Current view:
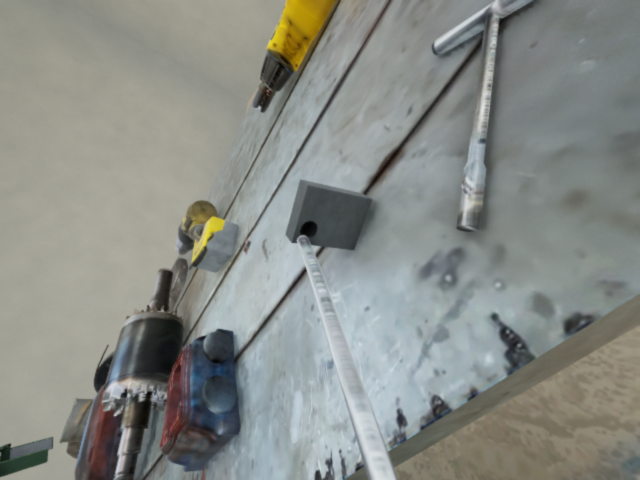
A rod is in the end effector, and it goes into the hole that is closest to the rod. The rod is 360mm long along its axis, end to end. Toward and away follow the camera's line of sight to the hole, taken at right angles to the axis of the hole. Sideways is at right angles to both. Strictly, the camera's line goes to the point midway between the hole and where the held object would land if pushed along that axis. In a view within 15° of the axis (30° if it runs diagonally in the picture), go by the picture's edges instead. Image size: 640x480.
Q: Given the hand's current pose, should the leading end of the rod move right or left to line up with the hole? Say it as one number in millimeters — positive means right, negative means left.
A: +9.1

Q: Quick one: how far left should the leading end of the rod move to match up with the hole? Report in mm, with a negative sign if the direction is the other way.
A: -9.1

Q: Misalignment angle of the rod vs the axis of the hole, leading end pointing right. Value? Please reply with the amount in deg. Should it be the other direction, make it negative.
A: +10

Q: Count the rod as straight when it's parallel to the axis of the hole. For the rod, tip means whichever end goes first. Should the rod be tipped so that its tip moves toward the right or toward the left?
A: Its tip should move toward the left.

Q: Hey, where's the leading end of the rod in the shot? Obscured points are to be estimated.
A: [302, 240]

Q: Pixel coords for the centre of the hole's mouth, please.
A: [308, 229]

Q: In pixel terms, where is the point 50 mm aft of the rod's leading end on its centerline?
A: [313, 275]

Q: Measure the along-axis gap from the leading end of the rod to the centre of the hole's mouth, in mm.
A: 4.2 mm

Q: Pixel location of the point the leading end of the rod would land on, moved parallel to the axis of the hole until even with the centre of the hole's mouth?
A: [300, 237]
